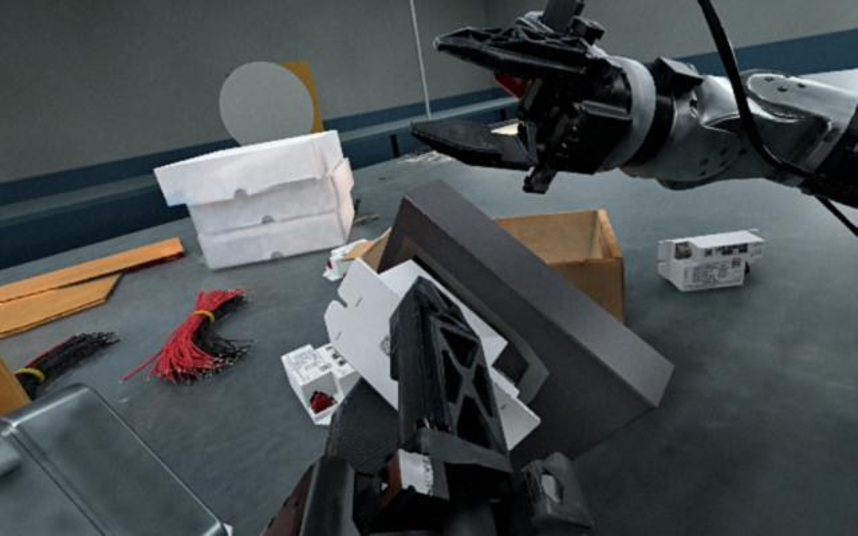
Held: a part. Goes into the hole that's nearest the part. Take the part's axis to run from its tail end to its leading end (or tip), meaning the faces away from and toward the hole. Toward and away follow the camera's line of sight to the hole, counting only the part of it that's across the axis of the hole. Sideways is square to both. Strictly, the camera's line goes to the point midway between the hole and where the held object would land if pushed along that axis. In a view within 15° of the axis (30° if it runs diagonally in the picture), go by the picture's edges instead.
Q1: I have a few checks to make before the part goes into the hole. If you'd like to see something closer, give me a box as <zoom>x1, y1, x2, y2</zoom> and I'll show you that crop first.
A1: <zoom>300, 170, 600, 470</zoom>
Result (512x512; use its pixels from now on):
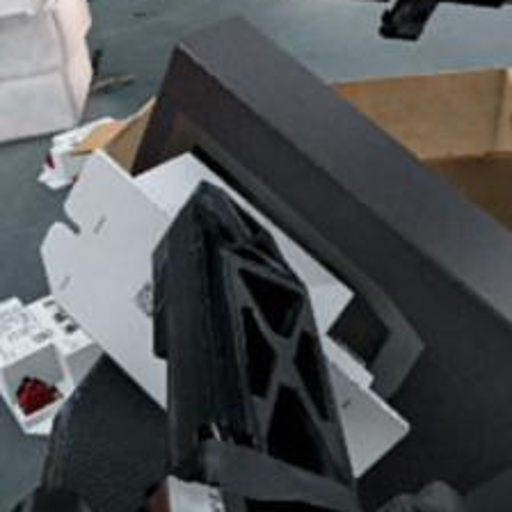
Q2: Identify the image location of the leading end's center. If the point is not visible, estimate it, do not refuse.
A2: (246,293)
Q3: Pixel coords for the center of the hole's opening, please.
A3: (262,281)
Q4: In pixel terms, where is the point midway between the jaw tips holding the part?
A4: (171,263)
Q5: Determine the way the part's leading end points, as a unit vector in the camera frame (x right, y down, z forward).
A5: [0.46, -0.25, 0.86]
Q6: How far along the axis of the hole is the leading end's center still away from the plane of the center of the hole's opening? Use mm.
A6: 6.8 mm
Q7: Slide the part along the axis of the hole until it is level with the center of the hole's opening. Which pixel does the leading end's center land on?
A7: (262,279)
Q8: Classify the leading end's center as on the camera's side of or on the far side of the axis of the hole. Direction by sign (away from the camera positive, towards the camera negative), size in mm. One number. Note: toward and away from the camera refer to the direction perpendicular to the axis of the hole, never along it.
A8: -0.7
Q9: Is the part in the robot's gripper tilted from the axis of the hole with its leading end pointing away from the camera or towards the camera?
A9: away
